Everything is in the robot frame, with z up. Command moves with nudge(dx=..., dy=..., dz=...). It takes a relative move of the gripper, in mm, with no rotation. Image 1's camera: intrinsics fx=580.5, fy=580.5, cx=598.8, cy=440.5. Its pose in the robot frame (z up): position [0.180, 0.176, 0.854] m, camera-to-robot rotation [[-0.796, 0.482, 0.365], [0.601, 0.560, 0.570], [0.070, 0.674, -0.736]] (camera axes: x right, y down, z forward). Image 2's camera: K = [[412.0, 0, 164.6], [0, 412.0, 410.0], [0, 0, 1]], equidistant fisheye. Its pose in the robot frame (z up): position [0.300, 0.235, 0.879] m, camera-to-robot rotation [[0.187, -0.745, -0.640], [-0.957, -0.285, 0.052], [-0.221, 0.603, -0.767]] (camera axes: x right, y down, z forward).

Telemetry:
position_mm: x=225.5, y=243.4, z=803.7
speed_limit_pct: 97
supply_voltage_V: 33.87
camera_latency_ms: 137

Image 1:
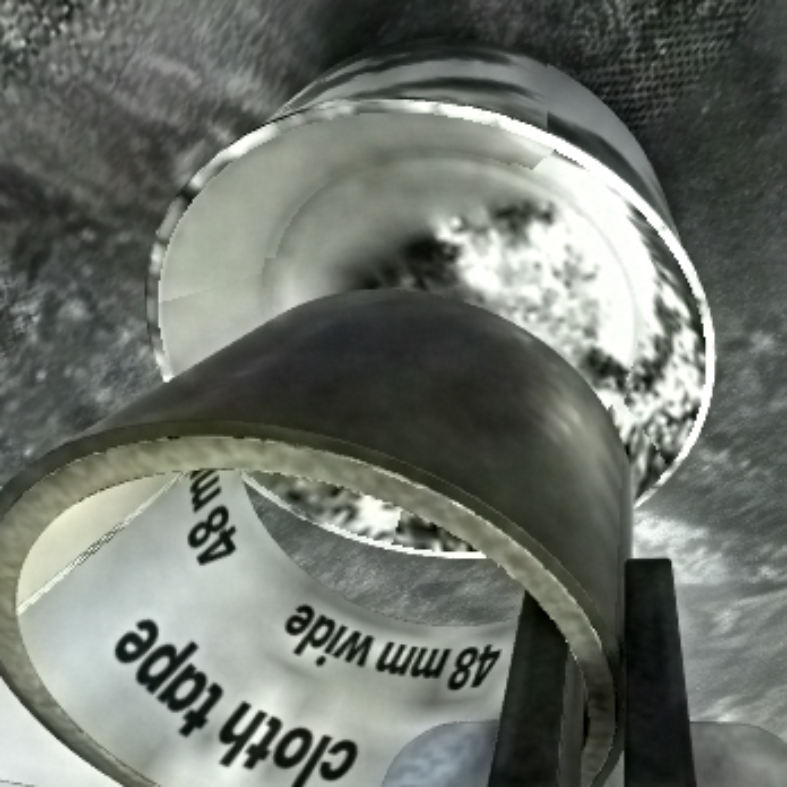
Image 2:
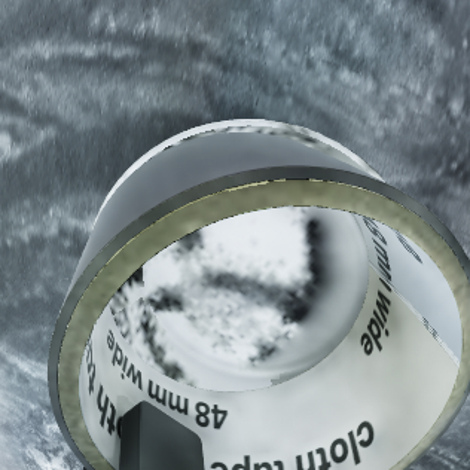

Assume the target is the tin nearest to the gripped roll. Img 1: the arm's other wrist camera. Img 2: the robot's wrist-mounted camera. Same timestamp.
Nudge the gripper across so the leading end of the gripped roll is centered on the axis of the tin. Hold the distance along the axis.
nudge(dx=-10.4, dy=-5.2, dz=0.0)
